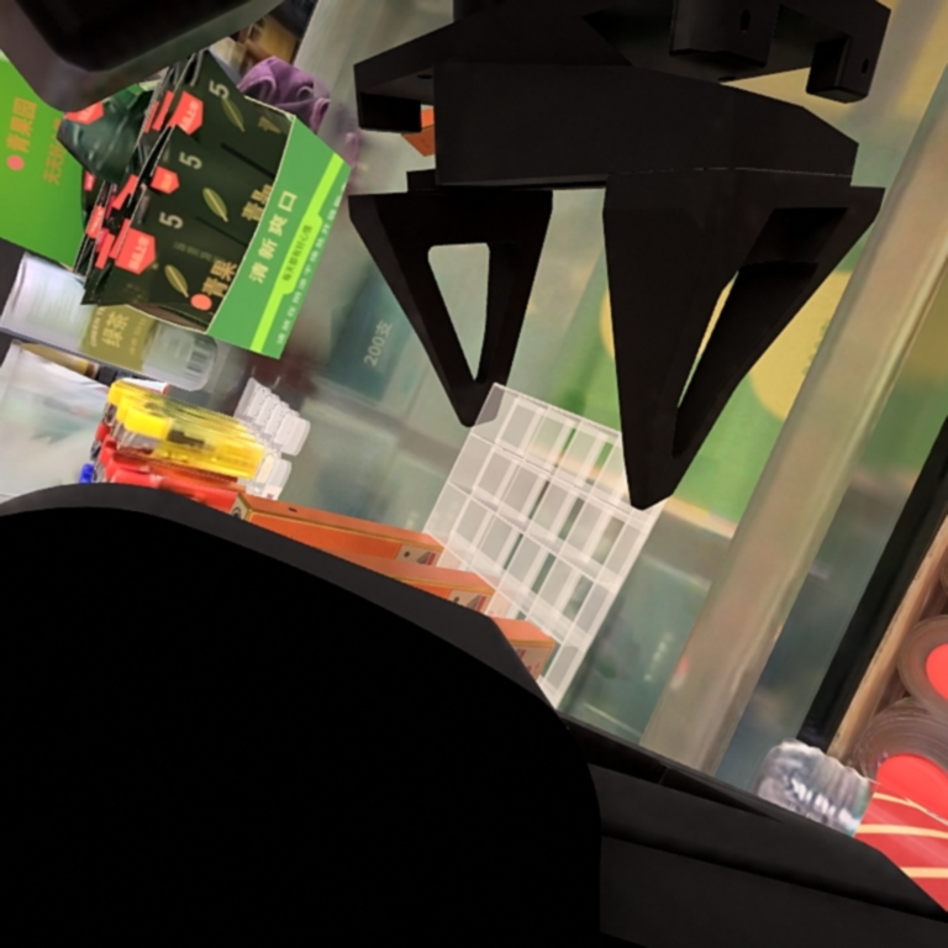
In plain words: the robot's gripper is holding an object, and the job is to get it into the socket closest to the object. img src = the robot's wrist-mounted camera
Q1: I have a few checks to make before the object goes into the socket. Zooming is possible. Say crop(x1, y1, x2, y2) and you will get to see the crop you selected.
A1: crop(460, 600, 600, 740)
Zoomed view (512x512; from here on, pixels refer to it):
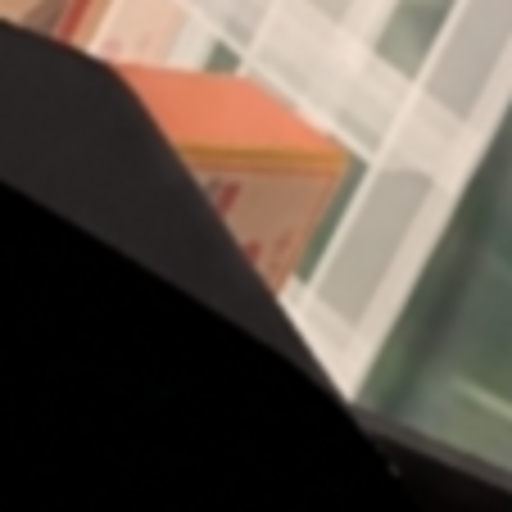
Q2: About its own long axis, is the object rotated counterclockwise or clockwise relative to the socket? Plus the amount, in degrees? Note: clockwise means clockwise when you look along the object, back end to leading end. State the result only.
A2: 2° counterclockwise
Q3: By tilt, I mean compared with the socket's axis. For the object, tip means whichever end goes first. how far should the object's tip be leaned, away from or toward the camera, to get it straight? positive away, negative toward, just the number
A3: -4°
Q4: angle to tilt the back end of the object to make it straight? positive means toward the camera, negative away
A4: -4°
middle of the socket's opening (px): [252, 218]
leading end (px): [248, 214]
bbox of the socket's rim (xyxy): [144, 65, 368, 379]
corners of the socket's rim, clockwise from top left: [248, 65], [368, 165], [257, 379], [144, 267]
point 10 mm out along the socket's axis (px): [171, 218]
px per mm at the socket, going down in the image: 13.9
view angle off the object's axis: 32°
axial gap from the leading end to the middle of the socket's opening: 1.0 mm
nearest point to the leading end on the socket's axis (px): [244, 218]
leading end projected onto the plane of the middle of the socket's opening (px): [255, 214]
